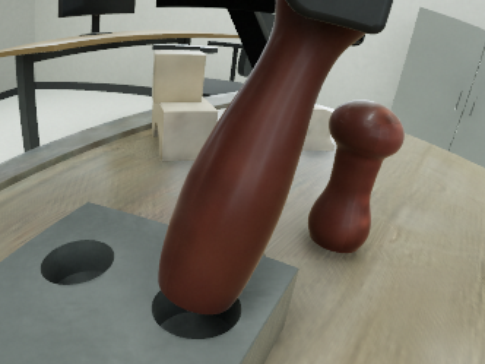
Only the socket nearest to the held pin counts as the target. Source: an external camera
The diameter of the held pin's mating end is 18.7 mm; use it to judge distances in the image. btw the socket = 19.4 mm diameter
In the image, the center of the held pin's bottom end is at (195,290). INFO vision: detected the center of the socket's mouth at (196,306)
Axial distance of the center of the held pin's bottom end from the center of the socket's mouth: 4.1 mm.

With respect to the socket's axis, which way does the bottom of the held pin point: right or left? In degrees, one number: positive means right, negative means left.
-16

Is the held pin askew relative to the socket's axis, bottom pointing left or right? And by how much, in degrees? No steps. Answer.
left, 16 degrees

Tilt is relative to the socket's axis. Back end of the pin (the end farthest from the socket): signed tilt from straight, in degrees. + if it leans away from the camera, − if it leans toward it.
4°

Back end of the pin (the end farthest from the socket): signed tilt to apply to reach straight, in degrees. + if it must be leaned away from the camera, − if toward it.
-4°
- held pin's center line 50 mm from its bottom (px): (300,54)
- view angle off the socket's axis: 48 degrees
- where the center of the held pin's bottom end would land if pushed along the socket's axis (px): (194,304)
